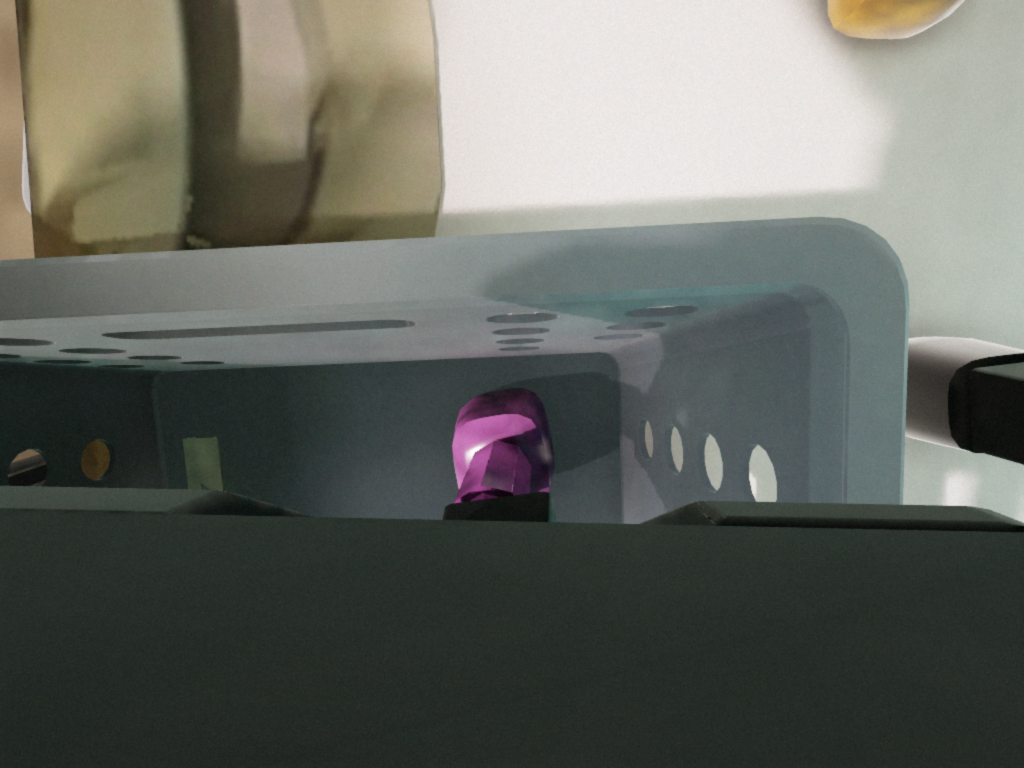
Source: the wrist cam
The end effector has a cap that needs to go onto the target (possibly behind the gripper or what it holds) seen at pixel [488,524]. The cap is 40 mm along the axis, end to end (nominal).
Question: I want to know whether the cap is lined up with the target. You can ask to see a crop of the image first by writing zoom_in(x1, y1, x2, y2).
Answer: zoom_in(430, 430, 630, 630)
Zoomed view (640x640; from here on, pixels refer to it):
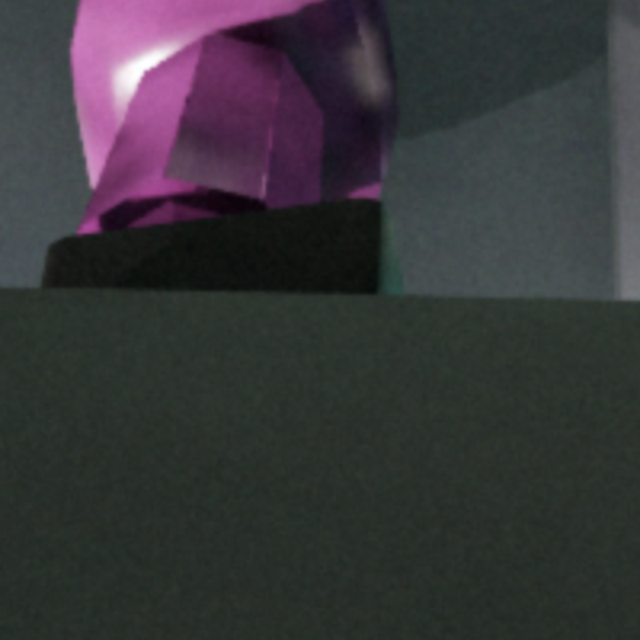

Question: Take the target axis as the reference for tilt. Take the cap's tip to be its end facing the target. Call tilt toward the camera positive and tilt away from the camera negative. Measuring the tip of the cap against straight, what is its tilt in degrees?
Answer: +9.5°

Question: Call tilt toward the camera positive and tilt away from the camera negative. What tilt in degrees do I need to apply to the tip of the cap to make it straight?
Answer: -9.5°

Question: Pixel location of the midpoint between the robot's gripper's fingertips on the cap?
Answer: [226, 537]

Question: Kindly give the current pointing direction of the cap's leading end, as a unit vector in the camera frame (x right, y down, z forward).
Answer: [0.05, -0.30, 0.95]

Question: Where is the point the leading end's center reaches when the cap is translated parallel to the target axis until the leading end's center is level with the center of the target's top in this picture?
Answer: [245, 350]

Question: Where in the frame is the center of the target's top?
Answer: [186, 303]

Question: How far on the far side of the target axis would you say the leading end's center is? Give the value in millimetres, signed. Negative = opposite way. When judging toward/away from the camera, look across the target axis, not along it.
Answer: +2

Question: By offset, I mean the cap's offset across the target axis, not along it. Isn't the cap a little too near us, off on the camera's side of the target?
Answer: No

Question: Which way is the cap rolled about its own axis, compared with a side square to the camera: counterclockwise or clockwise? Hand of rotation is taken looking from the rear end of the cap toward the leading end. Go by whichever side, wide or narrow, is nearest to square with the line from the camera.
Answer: Counterclockwise

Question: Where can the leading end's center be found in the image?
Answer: [243, 371]
